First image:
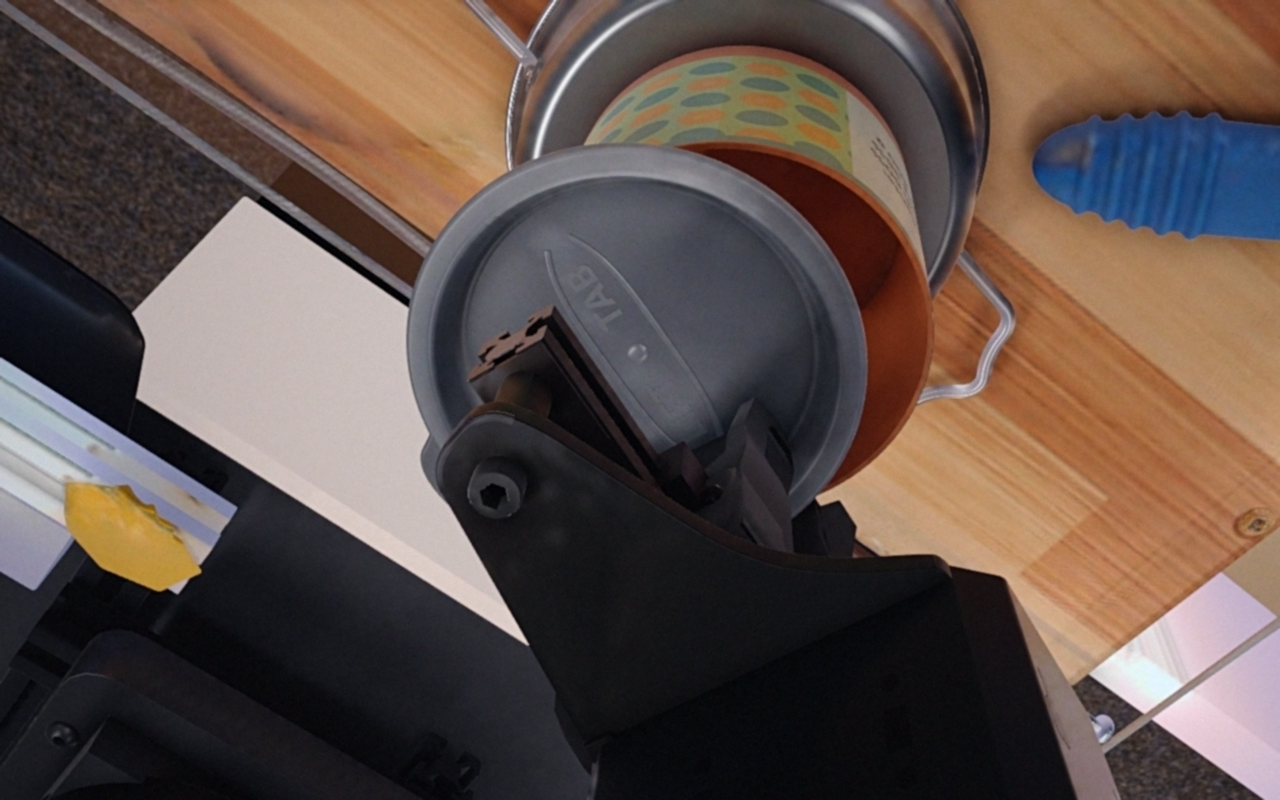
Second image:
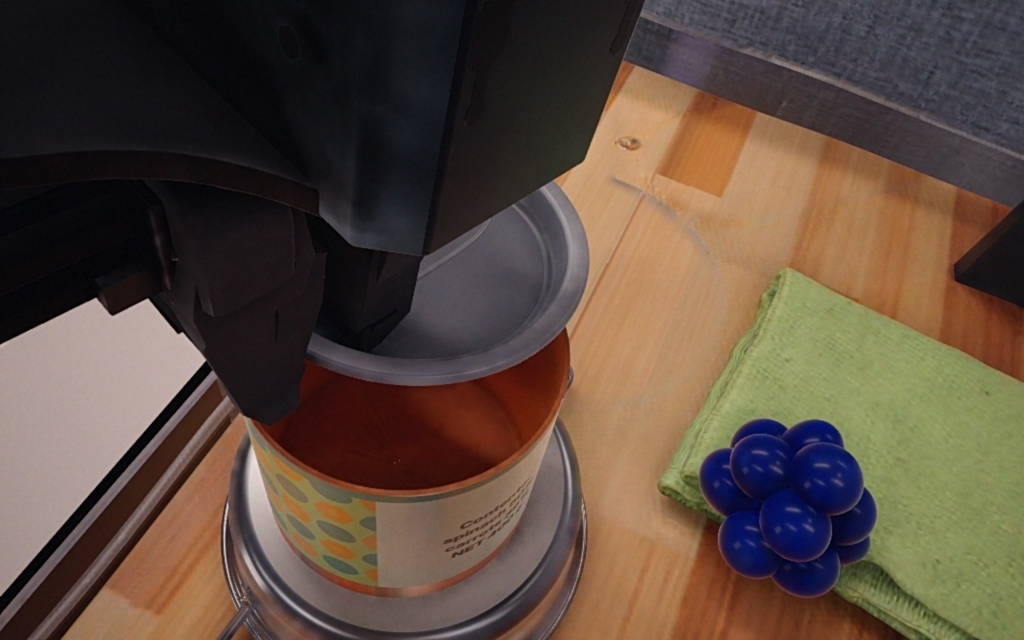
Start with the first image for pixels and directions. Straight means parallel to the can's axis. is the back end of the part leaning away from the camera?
no
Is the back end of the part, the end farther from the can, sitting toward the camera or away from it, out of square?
Toward the camera
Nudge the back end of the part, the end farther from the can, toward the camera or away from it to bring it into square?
Away from it
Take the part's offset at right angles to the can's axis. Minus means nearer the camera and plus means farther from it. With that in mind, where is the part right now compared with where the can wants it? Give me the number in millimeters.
-1 mm
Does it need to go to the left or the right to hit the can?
right
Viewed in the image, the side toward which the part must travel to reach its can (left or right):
Right
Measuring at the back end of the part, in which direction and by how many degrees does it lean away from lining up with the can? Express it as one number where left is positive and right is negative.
+3°
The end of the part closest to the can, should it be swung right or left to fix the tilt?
It should be swung left.
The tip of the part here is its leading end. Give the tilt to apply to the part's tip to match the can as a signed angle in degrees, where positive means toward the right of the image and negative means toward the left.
-3°
